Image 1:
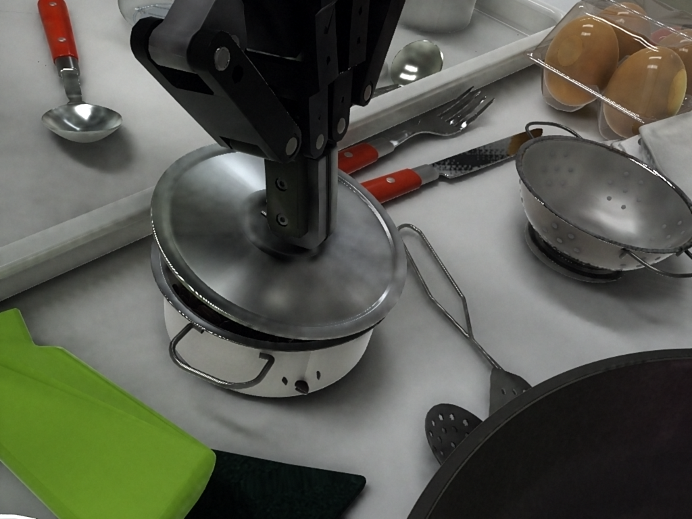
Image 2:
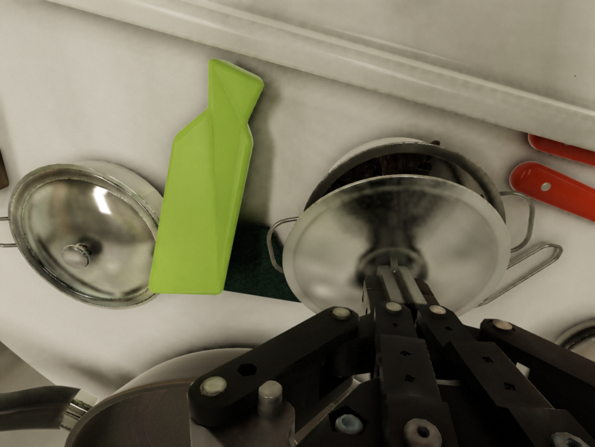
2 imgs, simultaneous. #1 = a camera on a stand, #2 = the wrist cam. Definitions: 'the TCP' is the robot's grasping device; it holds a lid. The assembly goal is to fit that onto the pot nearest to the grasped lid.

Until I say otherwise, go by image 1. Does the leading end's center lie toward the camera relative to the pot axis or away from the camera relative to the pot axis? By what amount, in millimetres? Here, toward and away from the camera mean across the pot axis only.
6.9 mm toward
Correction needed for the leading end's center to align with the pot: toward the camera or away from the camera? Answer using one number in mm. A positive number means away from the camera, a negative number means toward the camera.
6.9
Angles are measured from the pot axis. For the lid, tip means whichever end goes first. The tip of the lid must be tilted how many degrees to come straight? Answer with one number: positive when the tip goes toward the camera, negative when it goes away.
+4.6°
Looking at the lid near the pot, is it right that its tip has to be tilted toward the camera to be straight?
Yes
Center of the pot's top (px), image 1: (278, 257)
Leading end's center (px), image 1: (283, 233)
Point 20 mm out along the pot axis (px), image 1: (284, 218)
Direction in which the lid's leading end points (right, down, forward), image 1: [-0.35, 0.65, 0.67]
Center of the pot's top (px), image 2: (398, 240)
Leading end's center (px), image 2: (390, 266)
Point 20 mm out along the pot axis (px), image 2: (404, 263)
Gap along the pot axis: 18.3 mm
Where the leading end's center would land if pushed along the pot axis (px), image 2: (385, 245)
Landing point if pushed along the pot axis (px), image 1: (278, 268)
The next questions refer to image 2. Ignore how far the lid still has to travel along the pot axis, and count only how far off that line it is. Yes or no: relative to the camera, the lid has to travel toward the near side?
Yes
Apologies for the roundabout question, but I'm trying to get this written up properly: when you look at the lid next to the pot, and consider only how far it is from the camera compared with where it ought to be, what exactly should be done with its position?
Move it closer to the camera
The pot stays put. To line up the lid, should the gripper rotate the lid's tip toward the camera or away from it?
Rotate the tip 11.1° away from the camera.
